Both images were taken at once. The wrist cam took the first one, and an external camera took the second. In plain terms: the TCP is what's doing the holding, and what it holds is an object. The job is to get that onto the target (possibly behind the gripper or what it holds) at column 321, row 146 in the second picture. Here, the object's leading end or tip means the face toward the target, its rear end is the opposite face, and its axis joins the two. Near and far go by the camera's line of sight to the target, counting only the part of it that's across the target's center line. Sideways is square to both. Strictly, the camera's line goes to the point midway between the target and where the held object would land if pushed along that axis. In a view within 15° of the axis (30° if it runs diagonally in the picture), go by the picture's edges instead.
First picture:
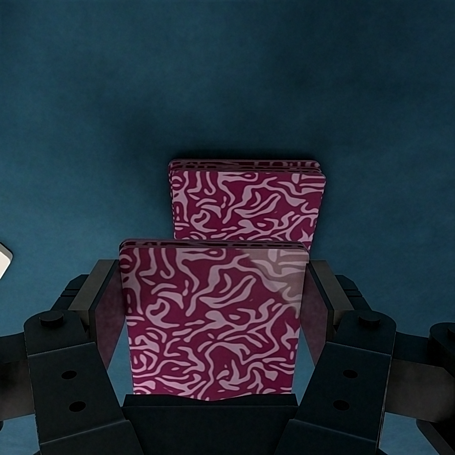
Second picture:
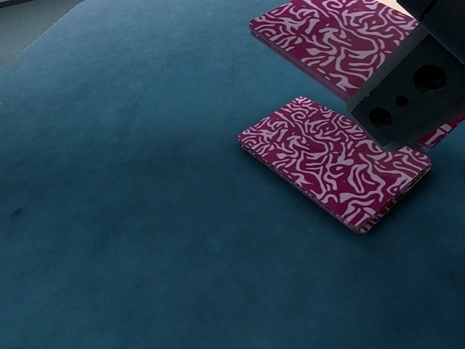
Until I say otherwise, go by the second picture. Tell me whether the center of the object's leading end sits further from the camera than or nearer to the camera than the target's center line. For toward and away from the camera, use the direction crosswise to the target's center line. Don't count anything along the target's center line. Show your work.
The second picture: leading end at (366, 53), target at (321, 146)
The first picture: leading end at (211, 342), target at (243, 251)
Let g be the gap along the axis, d the offset away from the second picture's camera, and s the offset to the right in the second picture
s ≈ 12.5 mm
In the second picture it looks 39.6 mm out along the axis: 0.73 g + 0.69 d - 0.04 s = 39.6
In the first picture it looks -12.4 mm across the axis (right is positive): -0.88 d - 0.48 s = -12.4
Solving: g = 48.1 mm, d = 7.3 mm
So: Further

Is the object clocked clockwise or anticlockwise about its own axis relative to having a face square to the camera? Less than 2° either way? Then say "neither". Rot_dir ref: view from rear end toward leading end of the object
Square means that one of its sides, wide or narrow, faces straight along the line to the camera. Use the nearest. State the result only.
Clockwise

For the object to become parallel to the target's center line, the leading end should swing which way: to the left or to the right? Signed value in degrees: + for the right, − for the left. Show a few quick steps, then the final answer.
Leading end at (366, 53)
10 mm back along its center line: (376, 30)
If it were straight, that would be at (371, 28)
The difference has a component of 5.5 px to the right
At about 2.88 px/mm, that's 5.5 / 2.88 = 1.9 mm
Its rear end leans asin(1.9 / 10) = 11° that way, so its leading end points to the left
So: 11

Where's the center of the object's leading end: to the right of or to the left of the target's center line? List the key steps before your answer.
Leading end at (366, 53), target at (321, 146)
Gap along the axis ≈ 48.4 mm
Pushed straight on, it lands at (347, 140)
Its miss has a component of 24.0 px to the right
Scale that way ≈ 1.92 px/mm
Offset = 24.0 / 1.92 = 12.5 mm
So: Right

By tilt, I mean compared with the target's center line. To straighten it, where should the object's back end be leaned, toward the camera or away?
It should be leaned away from the camera.

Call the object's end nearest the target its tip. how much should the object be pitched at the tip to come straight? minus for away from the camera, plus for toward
+8°

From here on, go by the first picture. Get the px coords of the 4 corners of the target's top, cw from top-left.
(171, 169), (329, 173), (296, 311), (179, 309)

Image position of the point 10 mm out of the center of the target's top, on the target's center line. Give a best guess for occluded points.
(244, 269)

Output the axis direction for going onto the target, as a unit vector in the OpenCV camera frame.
[0.00, -0.71, 0.70]

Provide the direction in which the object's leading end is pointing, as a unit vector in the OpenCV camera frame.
[-0.02, -0.53, 0.85]

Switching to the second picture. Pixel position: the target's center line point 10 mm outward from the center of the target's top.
(323, 132)

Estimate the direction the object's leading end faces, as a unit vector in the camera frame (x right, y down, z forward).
[0.03, 0.50, 0.86]

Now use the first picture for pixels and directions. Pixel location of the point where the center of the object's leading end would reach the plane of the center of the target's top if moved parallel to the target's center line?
(213, 240)

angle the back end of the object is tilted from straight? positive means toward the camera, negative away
+13°
